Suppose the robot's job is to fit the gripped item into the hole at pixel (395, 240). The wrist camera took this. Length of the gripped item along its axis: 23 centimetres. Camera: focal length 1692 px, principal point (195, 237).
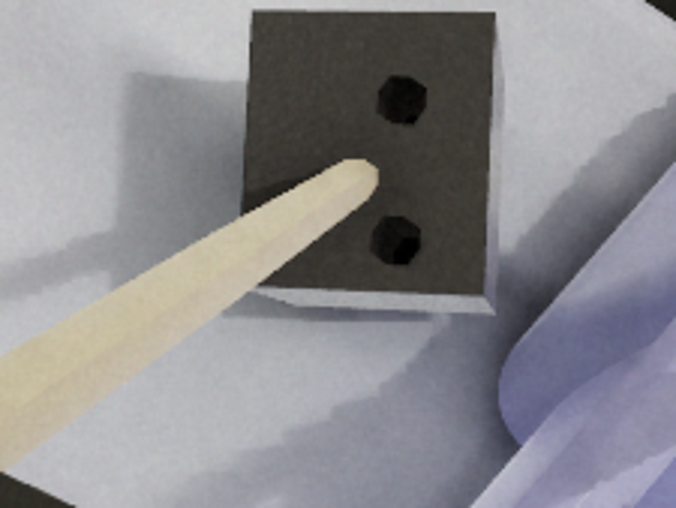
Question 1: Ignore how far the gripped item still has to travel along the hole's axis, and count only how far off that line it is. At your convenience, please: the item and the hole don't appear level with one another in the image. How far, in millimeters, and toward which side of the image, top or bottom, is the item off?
Toward the top, 8 mm
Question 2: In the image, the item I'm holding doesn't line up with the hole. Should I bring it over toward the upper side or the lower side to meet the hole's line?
lower
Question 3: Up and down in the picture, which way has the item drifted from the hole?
Up
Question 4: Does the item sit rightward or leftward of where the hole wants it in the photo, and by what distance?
Leftward, 5 mm
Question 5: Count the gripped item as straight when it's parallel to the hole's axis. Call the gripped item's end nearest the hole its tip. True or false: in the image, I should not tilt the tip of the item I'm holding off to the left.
False
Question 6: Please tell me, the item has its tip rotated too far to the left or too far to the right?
Too far to the right.
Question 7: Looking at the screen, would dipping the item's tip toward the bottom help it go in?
Yes
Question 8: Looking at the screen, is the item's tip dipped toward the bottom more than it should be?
No
